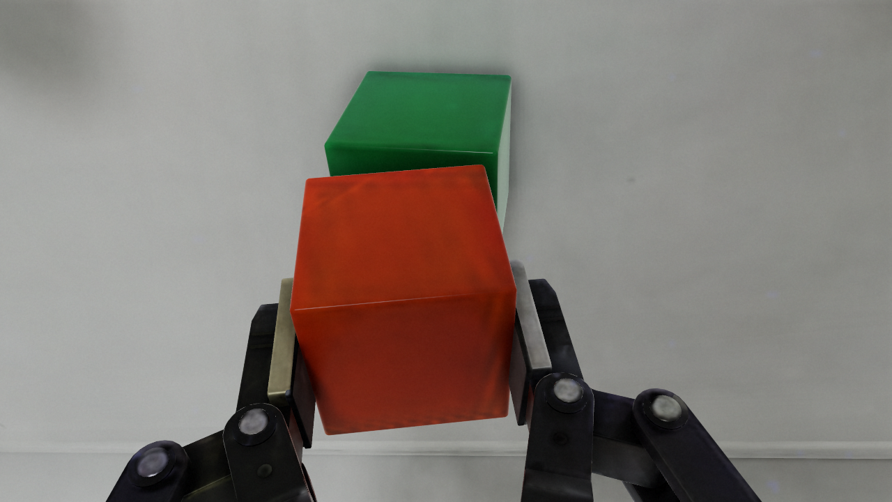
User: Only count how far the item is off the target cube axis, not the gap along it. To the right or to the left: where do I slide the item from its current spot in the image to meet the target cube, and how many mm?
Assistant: To the right, 1.6 mm
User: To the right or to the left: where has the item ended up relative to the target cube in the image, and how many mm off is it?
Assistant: To the left, 1.6 mm
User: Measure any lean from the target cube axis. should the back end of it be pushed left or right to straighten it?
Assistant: left
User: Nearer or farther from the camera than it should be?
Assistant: farther
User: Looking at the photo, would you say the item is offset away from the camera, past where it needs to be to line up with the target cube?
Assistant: Yes
